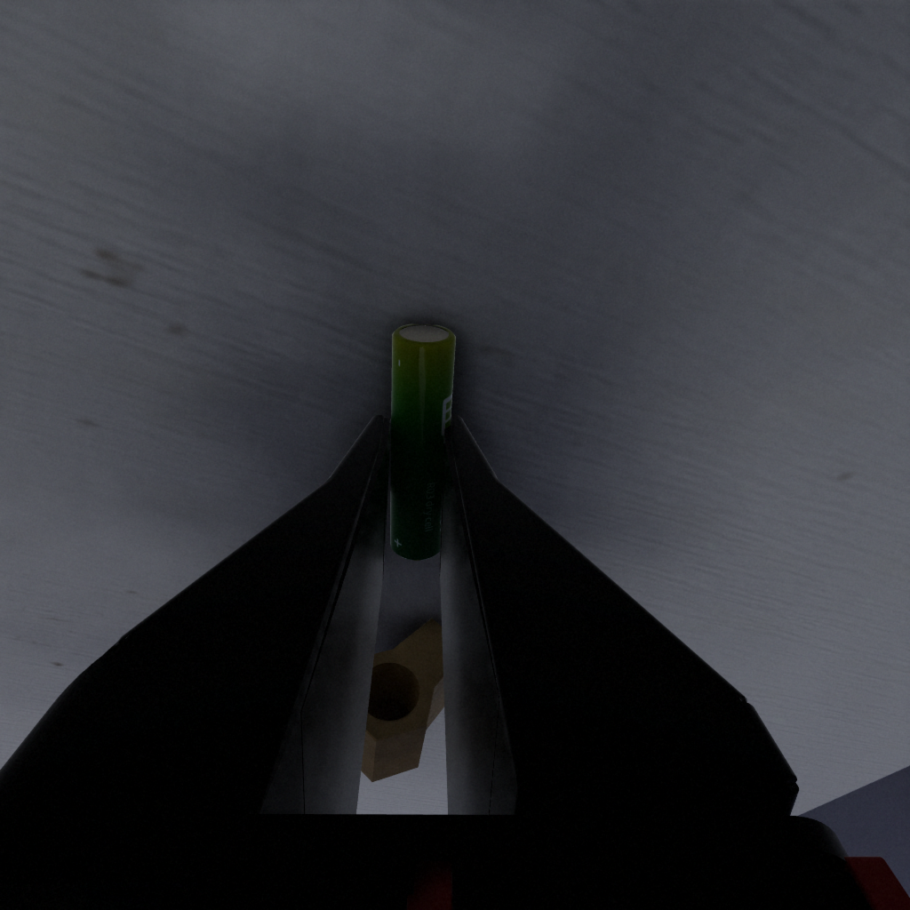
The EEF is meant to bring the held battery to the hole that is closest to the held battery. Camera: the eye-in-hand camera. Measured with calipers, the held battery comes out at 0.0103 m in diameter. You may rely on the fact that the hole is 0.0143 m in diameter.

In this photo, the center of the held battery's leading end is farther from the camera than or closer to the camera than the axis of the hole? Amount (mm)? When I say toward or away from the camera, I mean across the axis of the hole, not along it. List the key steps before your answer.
Leading end at (416, 549), hole at (389, 690)
Gap along the axis ≈ 45.4 mm
Pushed straight in, it lands at (401, 665)
Its miss has a component of 26.3 px farther from the camera
Scale that way ≈ 3.92 px/mm
Offset = 26.3 / 3.92 = 6.7 mm
Final answer: 6.7 mm farther
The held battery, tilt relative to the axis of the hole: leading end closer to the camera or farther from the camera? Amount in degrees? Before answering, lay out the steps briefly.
Leading end at (416, 549)
30 mm back along its center line: (421, 412)
If it were straight, that would be at (431, 436)
The difference has a component of 25.4 px farther from the camera
At about 3.87 px/mm, that's 25.4 / 3.87 = 6.6 mm
Its rear end leans asin(6.6 / 30) = 13° that way, so its leading end points closer to the camera
Final answer: 13° closer
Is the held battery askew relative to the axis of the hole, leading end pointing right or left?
Right
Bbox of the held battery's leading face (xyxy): [391, 534, 441, 566]
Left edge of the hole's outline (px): (359, 687)
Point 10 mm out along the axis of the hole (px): (391, 669)
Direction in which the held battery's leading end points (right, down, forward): [-0.06, 0.86, 0.51]
